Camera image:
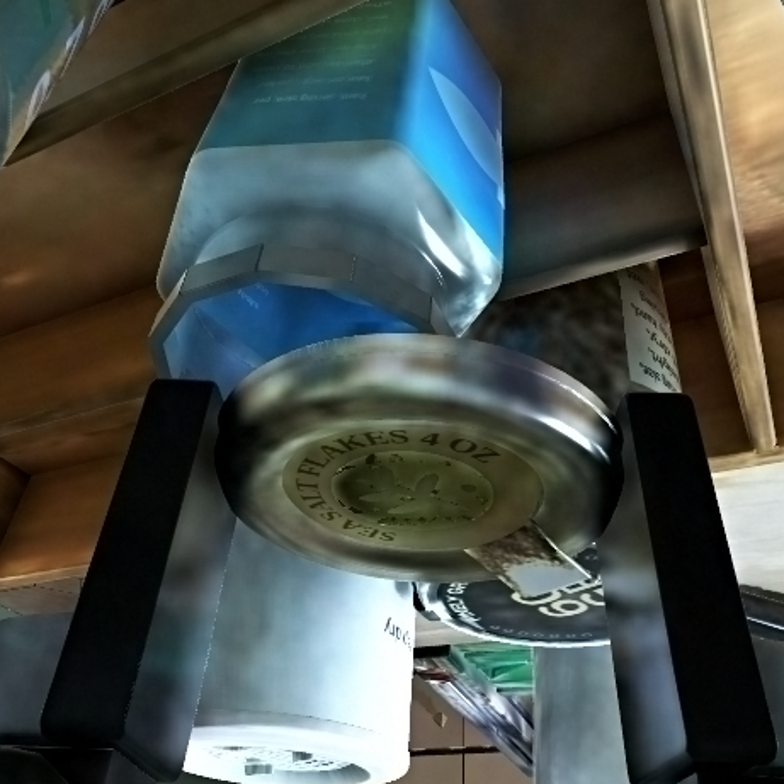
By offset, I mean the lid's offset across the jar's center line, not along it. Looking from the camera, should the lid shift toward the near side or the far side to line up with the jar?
Far side

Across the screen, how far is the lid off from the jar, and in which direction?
16 mm to the right
